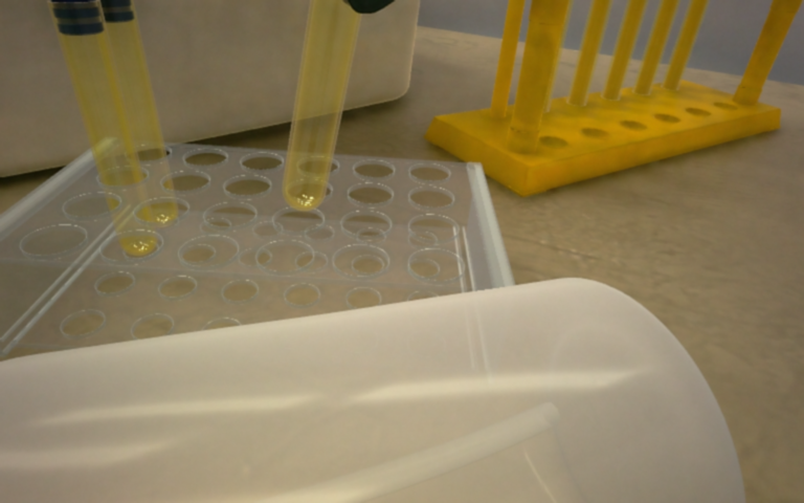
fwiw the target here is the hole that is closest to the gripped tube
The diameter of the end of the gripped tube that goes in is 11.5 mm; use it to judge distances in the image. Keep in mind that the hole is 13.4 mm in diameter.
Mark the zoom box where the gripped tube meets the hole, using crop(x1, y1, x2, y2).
crop(180, 60, 430, 310)
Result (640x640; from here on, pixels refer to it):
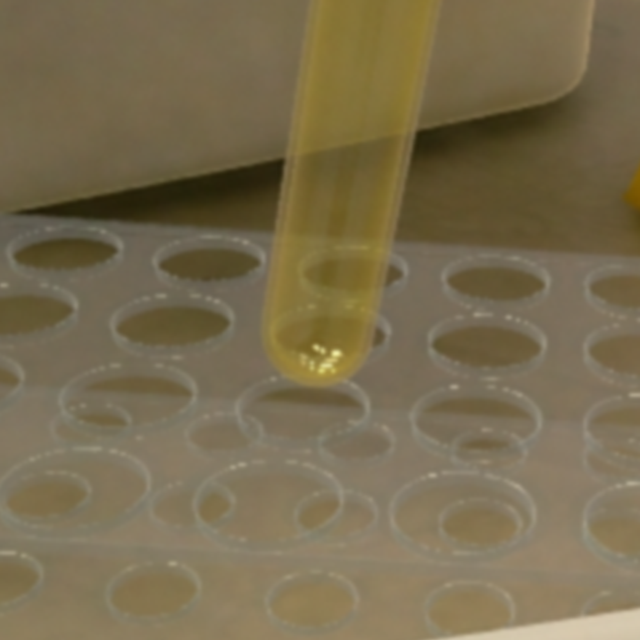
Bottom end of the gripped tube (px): (308, 380)
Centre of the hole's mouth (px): (303, 405)
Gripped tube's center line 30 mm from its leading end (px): (358, 102)
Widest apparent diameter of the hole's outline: 129 px
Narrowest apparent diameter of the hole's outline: 62 px
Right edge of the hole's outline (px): (367, 403)
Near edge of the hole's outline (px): (304, 438)
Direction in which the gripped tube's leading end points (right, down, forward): [-0.25, 0.85, 0.46]
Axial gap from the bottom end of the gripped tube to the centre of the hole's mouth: 3 mm
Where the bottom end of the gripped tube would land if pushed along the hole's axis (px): (309, 405)
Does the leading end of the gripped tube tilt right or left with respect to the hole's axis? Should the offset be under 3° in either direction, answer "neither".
Left
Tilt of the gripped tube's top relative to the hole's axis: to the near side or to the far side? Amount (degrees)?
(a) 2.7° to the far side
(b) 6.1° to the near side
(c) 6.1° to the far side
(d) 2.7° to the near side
a
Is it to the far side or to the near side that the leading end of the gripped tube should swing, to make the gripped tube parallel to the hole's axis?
Far side
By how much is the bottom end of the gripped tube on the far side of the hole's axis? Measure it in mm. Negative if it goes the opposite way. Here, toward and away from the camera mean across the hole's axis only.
0
